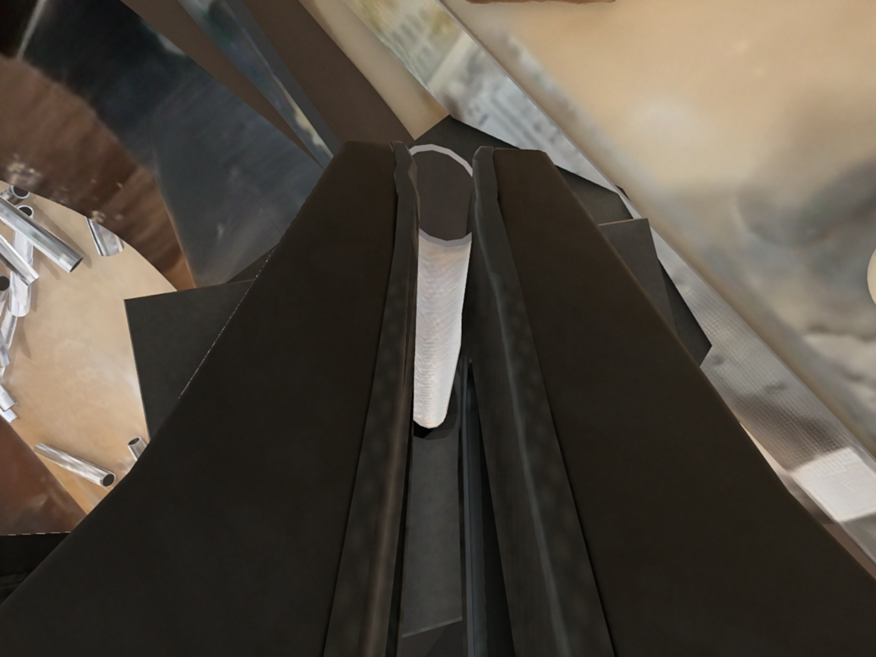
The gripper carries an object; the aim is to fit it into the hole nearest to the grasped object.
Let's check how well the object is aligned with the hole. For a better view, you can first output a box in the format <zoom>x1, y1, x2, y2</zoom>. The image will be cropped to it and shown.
<zoom>290, 250, 570, 530</zoom>
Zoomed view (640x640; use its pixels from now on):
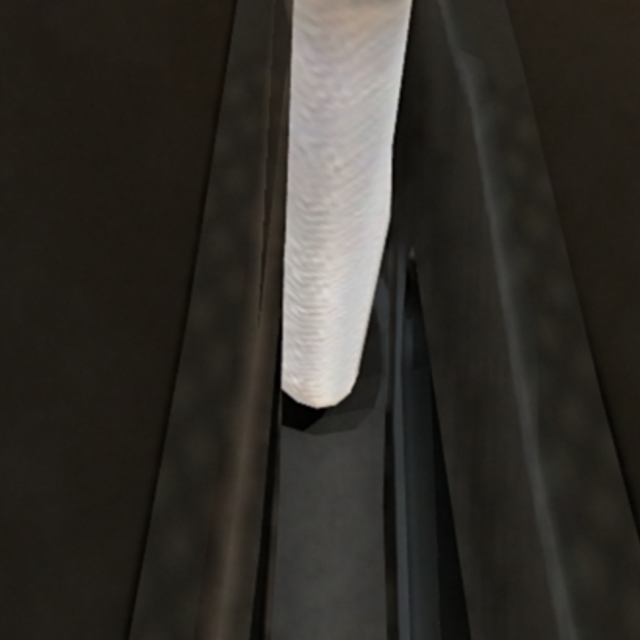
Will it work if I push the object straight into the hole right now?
No. Tilt the object's rear end 18.9° toward the bottom of the picture and 7.3° further from the camera, pivoting on its leading end. Then push it straight in.
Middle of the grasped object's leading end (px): [309, 347]
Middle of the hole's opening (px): [309, 311]
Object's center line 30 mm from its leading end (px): [328, 51]
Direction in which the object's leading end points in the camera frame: [-0.04, 0.42, 0.91]
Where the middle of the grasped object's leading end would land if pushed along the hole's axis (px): [297, 351]
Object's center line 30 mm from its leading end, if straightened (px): [533, 275]
